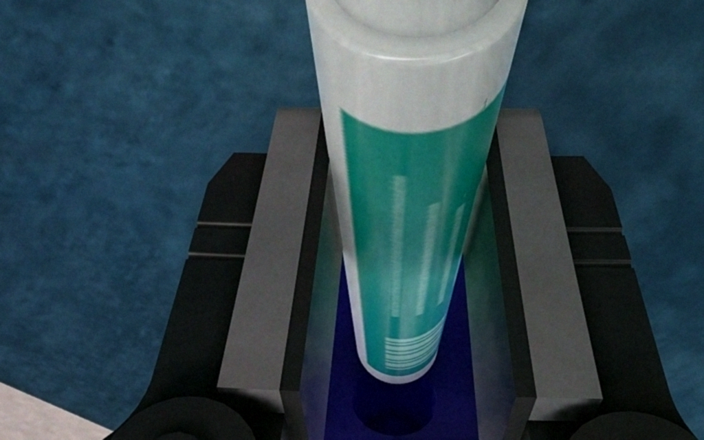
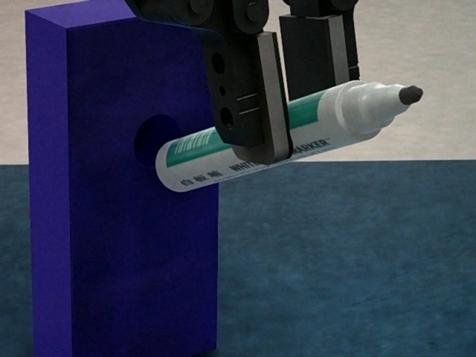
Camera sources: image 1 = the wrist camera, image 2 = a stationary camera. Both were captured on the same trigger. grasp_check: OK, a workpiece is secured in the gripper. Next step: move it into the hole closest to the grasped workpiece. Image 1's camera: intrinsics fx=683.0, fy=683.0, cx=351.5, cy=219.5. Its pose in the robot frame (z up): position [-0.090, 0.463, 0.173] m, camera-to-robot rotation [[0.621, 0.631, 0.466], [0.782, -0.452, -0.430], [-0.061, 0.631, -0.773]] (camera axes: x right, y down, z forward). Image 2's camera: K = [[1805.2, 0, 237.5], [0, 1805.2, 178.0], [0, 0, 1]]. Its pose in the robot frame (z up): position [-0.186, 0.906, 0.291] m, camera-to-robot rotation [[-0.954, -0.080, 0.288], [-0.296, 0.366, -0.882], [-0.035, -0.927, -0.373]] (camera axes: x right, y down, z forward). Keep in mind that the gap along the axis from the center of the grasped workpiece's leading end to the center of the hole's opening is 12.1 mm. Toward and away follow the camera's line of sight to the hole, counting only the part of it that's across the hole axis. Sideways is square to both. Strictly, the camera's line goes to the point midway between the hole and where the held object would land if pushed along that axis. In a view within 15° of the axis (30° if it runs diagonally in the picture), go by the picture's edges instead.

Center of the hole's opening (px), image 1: (394, 398)
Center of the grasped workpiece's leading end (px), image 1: (397, 343)
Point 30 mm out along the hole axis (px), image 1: (397, 301)
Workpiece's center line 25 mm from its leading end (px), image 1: (399, 306)
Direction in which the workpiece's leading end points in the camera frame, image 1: [0.05, 0.43, 0.90]
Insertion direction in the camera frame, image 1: [0.02, 0.78, 0.63]
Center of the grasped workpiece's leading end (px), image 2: (178, 166)
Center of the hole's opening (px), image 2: (157, 141)
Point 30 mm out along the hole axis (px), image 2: (209, 167)
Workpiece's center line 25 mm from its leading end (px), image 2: (216, 154)
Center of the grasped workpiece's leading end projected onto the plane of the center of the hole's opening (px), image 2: (157, 155)
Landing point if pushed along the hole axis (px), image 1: (395, 379)
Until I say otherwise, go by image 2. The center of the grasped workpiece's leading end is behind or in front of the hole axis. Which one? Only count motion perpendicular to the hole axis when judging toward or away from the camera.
Behind
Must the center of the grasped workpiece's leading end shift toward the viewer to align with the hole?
Yes
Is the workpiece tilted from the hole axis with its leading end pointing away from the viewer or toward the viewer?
Away
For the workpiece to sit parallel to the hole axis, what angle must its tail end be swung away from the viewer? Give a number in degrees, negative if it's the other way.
16
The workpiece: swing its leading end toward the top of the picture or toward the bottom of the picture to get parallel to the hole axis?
Up
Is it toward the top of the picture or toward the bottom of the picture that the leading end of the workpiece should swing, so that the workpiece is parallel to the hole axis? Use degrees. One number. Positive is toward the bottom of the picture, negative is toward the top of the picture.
-20
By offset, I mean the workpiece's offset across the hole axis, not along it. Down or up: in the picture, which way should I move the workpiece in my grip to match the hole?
up
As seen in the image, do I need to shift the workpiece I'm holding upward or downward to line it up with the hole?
upward
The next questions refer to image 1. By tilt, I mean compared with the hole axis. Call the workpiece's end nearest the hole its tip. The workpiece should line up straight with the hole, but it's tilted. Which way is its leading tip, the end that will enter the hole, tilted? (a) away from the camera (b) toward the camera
a
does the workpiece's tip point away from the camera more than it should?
yes
